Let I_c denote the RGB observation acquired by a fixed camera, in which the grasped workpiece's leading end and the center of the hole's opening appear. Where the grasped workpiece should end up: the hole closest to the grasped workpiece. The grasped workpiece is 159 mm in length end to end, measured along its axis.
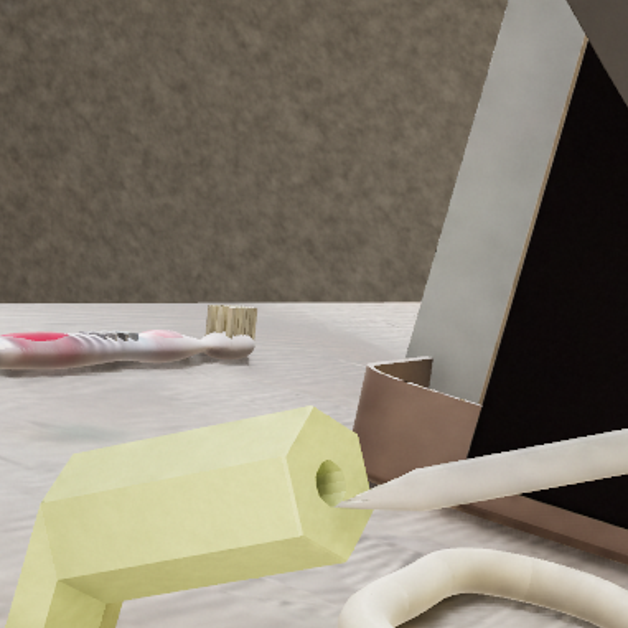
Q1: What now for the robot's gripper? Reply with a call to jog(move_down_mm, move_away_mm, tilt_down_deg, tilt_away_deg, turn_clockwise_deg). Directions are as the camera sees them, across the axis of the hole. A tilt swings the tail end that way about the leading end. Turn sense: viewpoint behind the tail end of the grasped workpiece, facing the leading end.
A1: jog(-3.2, -0.3, 0, 0, 0)
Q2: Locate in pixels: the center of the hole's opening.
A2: [330, 483]
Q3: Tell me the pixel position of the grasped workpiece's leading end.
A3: [345, 504]
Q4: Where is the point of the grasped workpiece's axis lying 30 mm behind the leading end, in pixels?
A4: [534, 468]
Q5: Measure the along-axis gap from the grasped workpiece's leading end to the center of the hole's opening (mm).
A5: 1.5 mm
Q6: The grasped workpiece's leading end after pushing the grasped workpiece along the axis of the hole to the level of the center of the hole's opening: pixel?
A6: [336, 506]
